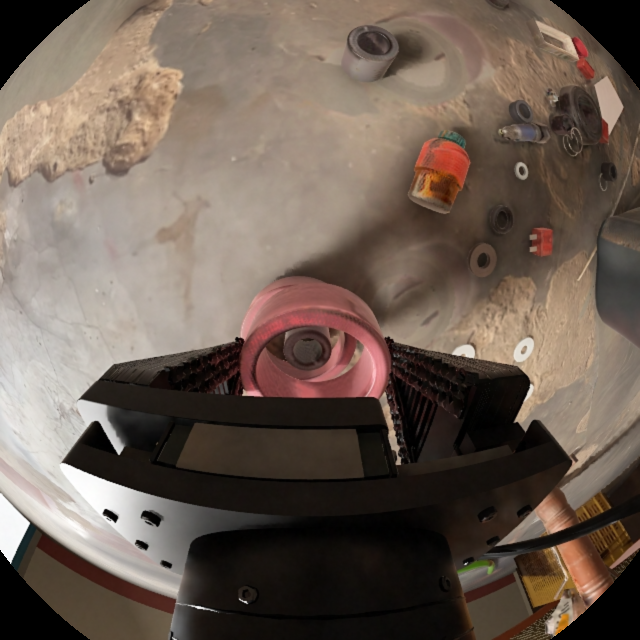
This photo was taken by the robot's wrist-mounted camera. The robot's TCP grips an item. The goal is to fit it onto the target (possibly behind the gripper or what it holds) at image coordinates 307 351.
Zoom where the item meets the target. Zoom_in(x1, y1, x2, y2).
zoom_in(210, 210, 410, 410)
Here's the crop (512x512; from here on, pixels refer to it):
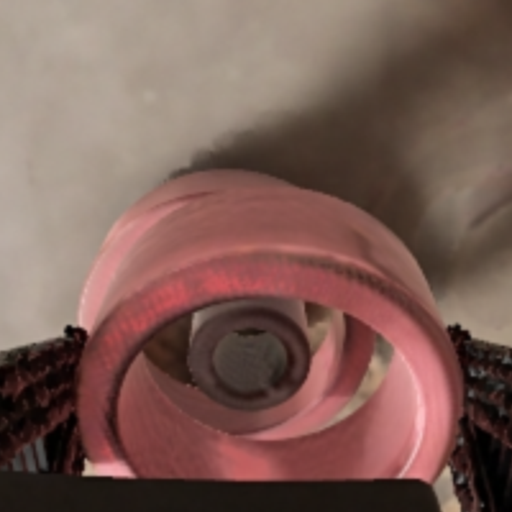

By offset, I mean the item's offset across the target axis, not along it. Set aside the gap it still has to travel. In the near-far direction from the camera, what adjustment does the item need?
Move it farther from the camera.

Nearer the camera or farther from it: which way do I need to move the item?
Farther from it.

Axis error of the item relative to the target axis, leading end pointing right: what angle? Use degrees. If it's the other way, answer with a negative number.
+1.4

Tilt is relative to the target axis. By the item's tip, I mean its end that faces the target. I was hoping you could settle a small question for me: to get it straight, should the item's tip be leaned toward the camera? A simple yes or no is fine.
No

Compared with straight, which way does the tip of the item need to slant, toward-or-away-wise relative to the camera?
Away from the camera

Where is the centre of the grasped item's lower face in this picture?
[268, 341]

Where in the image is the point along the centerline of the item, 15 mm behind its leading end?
[268, 384]

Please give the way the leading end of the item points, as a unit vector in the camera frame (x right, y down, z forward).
[-0.02, -0.48, 0.88]

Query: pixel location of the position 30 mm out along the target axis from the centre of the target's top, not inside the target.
[251, 442]

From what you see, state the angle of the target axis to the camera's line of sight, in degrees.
30.5

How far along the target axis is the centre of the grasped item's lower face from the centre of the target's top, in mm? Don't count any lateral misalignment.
8.1 mm

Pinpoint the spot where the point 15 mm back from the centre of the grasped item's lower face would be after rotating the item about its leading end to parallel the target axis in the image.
[270, 379]

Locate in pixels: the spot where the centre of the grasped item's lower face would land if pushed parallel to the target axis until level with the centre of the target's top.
[267, 323]
